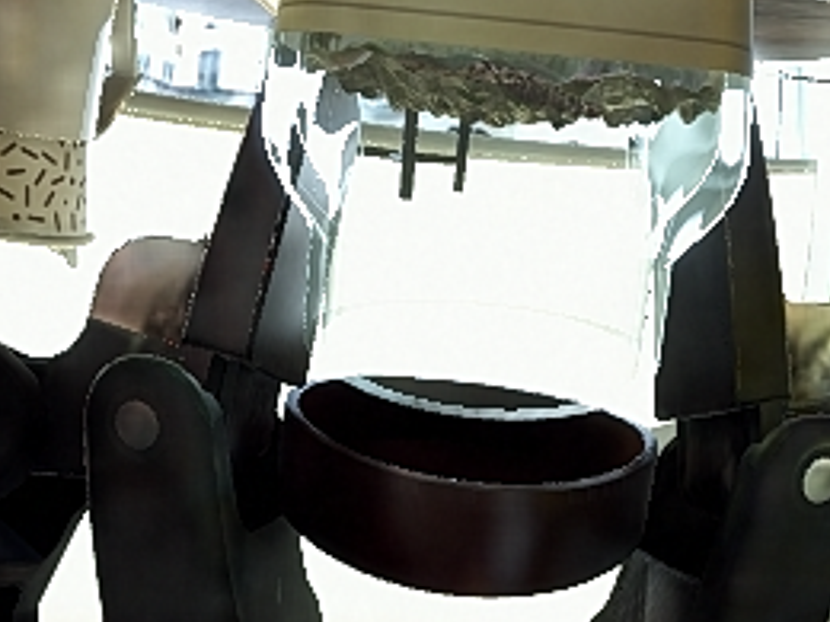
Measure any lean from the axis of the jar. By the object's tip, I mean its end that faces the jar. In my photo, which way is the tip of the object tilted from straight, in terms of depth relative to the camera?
Away from the camera
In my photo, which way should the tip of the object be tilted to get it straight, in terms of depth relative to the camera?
Toward the camera
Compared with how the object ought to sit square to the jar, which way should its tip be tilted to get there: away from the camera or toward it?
Toward it
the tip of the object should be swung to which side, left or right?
left
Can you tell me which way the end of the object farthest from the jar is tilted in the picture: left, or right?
Left
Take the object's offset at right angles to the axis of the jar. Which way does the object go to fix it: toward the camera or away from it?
Toward the camera, 3.0 mm.
